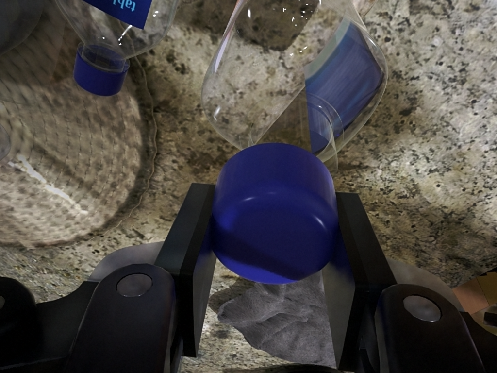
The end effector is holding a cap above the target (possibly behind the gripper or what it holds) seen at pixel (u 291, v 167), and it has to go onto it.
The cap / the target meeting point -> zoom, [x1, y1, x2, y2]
[150, 50, 390, 290]
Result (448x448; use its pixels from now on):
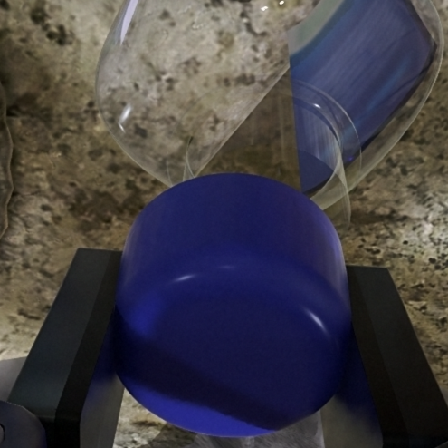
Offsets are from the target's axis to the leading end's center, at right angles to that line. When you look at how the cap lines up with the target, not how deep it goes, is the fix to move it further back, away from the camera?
No
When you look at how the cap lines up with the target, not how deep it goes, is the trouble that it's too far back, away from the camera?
Yes
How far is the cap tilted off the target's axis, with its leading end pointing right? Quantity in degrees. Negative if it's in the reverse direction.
-0.3
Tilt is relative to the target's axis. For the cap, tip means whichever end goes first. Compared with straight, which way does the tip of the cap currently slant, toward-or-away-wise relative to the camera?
Away from the camera
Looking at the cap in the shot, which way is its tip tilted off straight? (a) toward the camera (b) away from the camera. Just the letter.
b
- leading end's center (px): (231,267)
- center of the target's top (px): (263,218)
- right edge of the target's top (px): (351,219)
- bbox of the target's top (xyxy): [178, 144, 350, 282]
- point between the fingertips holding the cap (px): (226,315)
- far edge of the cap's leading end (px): (231,347)
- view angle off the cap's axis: 37.0 degrees
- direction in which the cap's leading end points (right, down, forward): [0.08, -0.59, 0.81]
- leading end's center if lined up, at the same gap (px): (263,252)
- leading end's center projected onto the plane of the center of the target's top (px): (233,234)
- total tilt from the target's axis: 3.8 degrees
